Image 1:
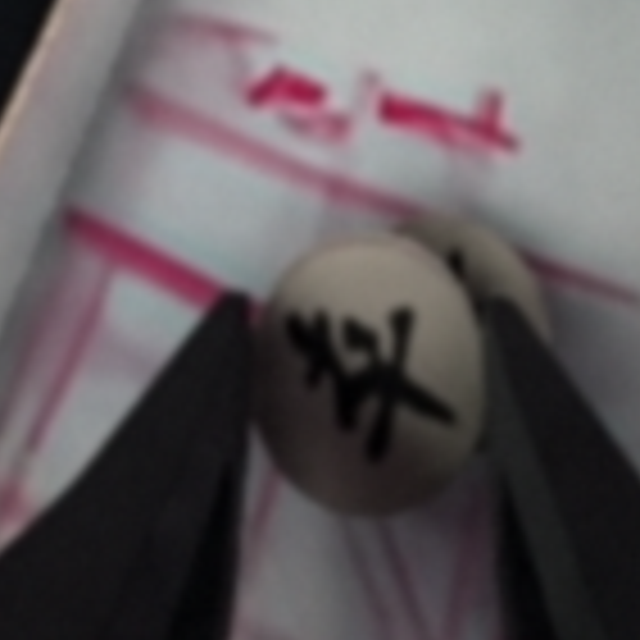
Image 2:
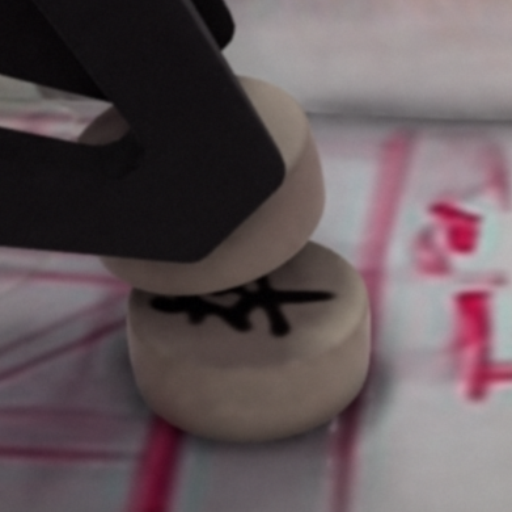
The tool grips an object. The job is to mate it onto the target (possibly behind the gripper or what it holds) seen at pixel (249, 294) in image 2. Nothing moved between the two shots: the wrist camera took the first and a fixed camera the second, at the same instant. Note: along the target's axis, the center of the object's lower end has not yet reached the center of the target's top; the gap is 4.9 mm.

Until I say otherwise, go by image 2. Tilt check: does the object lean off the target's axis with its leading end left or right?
right
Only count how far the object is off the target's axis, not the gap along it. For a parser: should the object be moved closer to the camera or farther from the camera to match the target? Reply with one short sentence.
It should be moved closer to the camera.
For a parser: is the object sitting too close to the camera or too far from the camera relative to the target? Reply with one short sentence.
It is too far from the camera.
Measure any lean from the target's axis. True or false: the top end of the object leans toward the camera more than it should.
True
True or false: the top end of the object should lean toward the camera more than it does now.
False
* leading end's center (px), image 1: [368, 351]
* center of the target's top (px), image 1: [441, 329]
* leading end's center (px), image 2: [211, 217]
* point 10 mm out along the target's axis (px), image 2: [244, 219]
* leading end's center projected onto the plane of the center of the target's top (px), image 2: [214, 252]
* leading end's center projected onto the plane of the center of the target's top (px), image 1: [371, 350]
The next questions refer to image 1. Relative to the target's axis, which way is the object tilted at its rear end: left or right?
right
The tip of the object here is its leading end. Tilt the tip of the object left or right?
Right
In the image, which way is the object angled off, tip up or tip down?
Tip up
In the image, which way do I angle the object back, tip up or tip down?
Tip down
